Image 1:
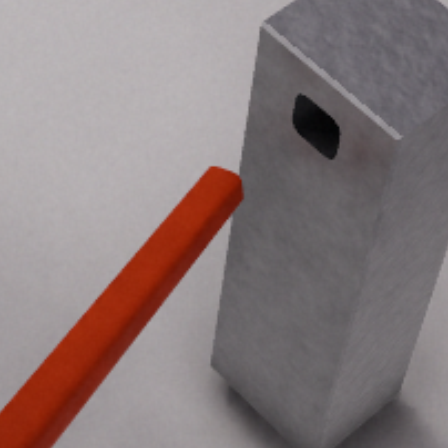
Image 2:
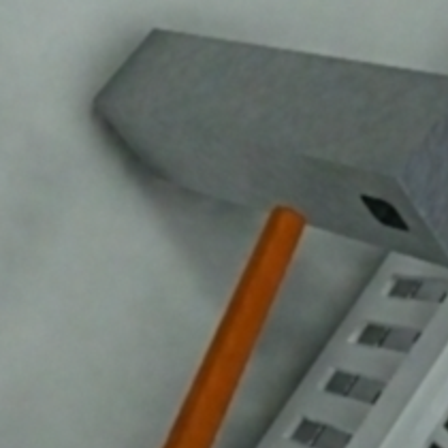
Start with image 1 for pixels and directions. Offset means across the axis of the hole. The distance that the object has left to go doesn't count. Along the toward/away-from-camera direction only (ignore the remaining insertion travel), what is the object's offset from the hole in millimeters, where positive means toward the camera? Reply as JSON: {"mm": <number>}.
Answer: {"mm": -9.8}
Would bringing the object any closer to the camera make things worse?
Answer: No
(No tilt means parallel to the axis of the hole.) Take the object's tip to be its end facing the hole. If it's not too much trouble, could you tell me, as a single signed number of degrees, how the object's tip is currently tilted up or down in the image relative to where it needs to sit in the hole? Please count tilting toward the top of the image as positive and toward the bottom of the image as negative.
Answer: +12°
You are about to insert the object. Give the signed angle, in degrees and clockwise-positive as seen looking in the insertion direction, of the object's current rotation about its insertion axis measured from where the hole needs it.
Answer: -13°
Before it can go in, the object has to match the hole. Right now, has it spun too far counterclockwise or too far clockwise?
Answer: counterclockwise
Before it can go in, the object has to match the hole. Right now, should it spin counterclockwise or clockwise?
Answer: clockwise
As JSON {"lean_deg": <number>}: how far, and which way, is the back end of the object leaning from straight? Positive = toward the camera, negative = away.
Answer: {"lean_deg": 10}
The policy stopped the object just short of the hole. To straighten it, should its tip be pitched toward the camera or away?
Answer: Its tip should be pitched toward the camera.
